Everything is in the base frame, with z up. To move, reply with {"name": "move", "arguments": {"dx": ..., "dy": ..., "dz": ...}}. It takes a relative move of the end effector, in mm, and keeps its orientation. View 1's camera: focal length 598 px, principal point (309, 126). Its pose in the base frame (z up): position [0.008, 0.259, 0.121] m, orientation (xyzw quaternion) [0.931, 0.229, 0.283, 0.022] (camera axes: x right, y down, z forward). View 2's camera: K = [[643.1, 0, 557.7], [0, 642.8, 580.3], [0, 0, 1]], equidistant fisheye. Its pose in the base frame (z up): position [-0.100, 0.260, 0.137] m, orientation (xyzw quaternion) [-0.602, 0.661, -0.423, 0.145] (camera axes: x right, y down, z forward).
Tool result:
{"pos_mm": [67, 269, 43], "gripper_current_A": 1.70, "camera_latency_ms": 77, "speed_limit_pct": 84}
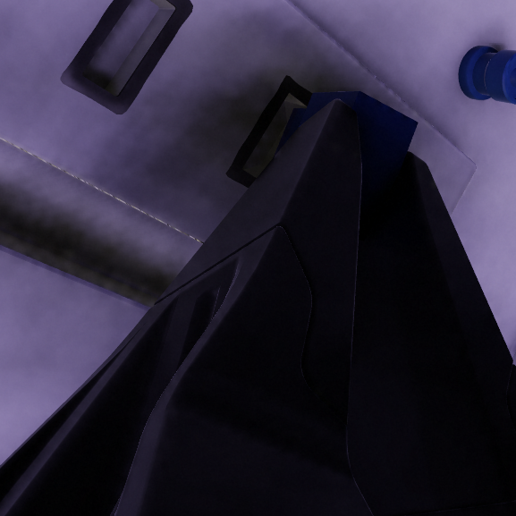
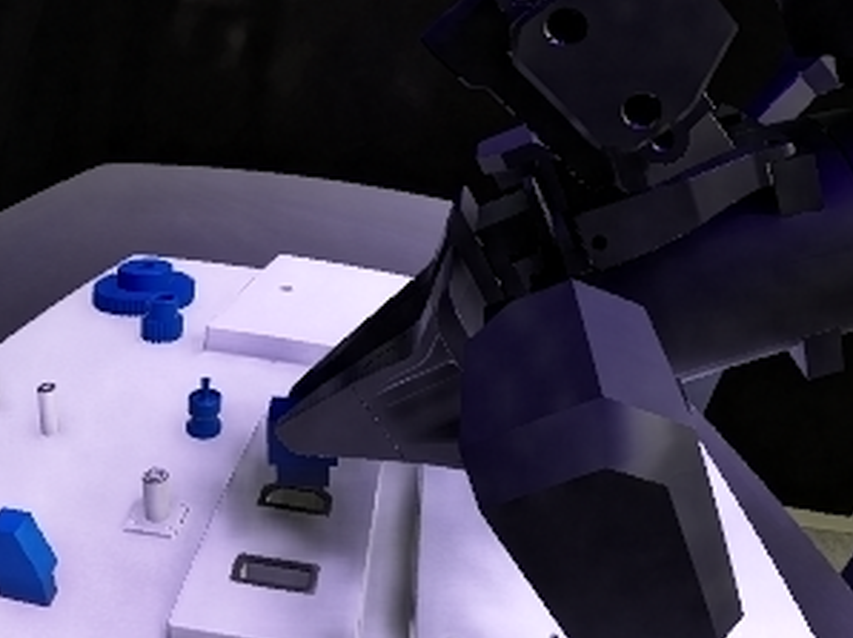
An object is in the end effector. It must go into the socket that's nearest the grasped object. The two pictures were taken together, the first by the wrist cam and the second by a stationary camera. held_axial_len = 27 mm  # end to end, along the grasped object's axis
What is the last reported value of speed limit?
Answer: 84%
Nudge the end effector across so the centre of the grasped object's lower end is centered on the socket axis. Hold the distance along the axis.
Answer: {"name": "move", "arguments": {"dx": 1, "dy": 2, "dz": 0}}
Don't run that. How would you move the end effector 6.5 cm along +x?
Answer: {"name": "move", "arguments": {"dx": 65, "dy": 0, "dz": 0}}
